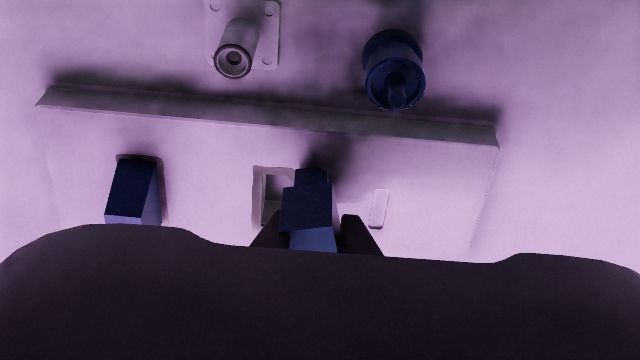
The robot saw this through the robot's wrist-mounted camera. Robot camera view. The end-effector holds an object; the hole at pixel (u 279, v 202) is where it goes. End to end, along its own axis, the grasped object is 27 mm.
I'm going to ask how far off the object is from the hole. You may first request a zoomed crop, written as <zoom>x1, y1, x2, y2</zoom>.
<zoom>230, 50, 440, 260</zoom>
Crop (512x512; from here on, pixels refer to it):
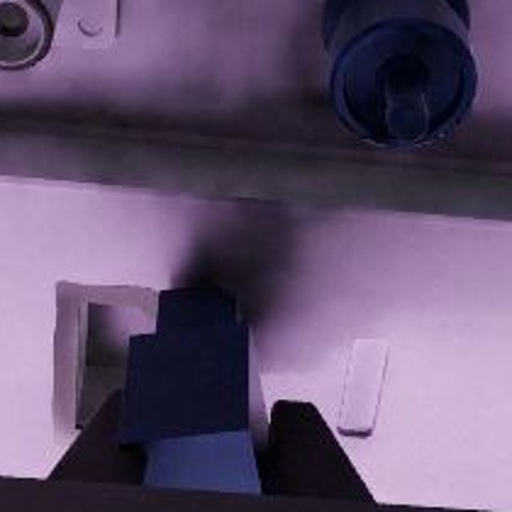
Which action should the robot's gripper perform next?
Shift the object 9.4 mm left and 6.3 mm away from the camera. Then push it straight in.
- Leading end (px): (209, 347)
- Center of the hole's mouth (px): (121, 371)
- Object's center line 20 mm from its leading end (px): (204, 472)
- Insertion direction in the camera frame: [0.03, -0.60, 0.80]
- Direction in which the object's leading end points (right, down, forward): [0.02, -0.59, 0.81]
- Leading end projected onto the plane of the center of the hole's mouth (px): (210, 336)
